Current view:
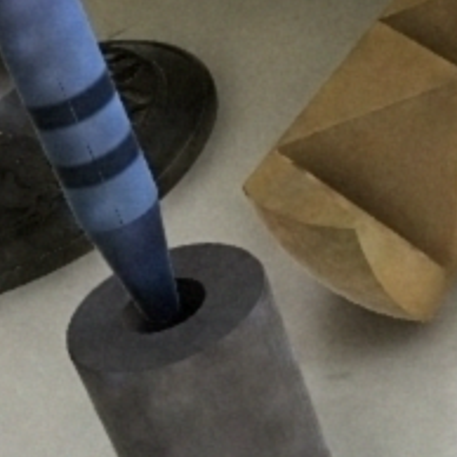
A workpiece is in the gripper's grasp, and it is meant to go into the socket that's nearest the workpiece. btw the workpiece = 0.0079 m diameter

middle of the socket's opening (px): [163, 305]
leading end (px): [163, 314]
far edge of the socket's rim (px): [154, 284]
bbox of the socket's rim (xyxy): [121, 277, 205, 333]
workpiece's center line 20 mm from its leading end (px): [86, 136]
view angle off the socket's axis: 59°
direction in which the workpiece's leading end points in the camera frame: [0.38, 0.74, 0.55]
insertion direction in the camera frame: [0.37, 0.73, 0.57]
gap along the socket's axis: 2 mm
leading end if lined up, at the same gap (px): [155, 287]
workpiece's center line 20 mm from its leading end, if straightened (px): [89, 136]
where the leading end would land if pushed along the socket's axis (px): [171, 332]
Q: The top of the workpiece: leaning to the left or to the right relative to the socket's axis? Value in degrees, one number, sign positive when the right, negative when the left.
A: -1
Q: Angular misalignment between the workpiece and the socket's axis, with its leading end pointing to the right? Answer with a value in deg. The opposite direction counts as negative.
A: 1
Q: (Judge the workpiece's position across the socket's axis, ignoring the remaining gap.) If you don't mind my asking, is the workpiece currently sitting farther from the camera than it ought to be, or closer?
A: closer
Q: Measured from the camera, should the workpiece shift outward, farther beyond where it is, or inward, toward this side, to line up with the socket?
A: Outward
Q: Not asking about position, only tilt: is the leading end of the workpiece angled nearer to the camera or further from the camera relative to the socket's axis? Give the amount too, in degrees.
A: 1° nearer
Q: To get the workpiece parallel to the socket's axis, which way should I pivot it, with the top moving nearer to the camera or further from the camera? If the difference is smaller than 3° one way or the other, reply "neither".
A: neither
